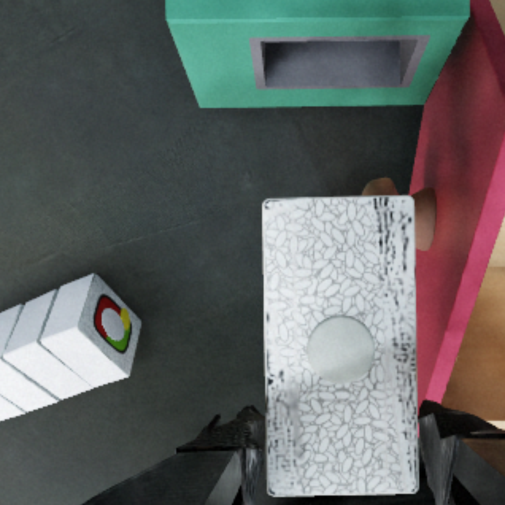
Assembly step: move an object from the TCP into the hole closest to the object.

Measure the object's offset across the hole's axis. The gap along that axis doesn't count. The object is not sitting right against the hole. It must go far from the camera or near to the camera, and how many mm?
Far from the camera, by 2.4 mm.

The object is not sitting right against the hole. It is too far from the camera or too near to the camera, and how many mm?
Too near to the camera, by 2.4 mm.
